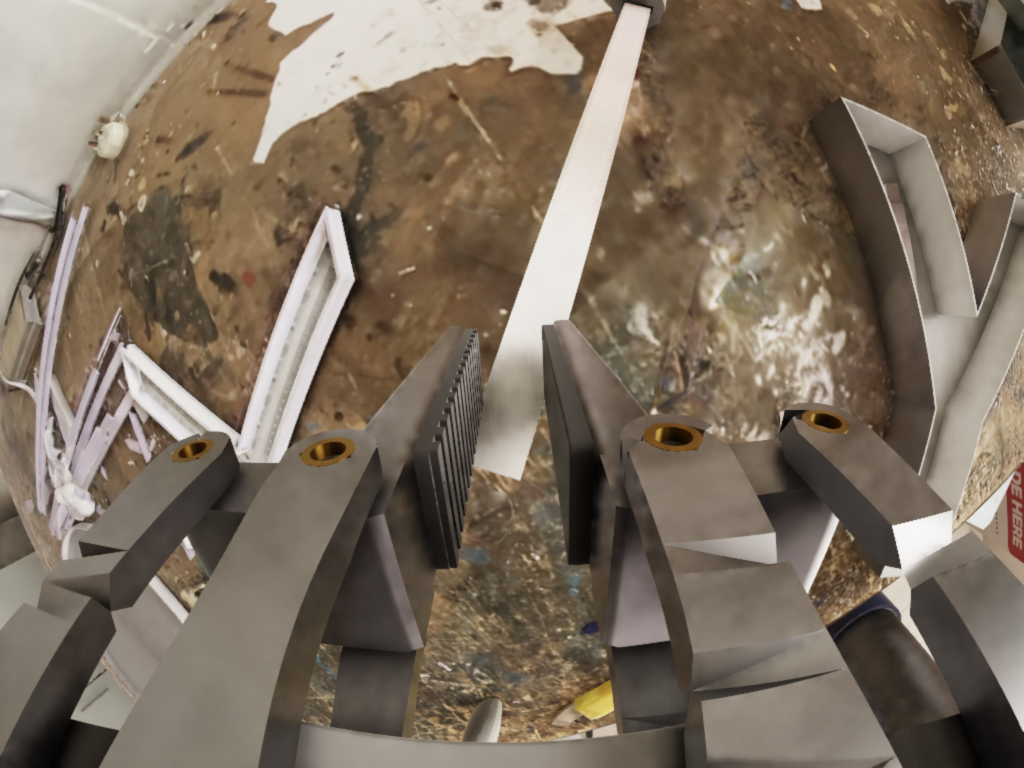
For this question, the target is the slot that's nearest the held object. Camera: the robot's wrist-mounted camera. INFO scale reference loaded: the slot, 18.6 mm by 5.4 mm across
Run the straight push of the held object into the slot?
Not yet. Roll the held object 2° clockwise, as seen from its back end. Then guide it straight in.
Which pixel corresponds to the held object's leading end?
(637, 7)
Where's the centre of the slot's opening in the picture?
(637, 6)
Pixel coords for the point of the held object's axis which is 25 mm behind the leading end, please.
(633, 22)
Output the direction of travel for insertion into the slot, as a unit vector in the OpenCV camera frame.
[0.29, -0.91, 0.30]
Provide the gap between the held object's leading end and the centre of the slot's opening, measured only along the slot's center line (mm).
2.2
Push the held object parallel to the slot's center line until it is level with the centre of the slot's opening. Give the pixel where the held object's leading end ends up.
(637, 6)
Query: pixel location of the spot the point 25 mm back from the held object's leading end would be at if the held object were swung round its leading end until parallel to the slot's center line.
(633, 21)
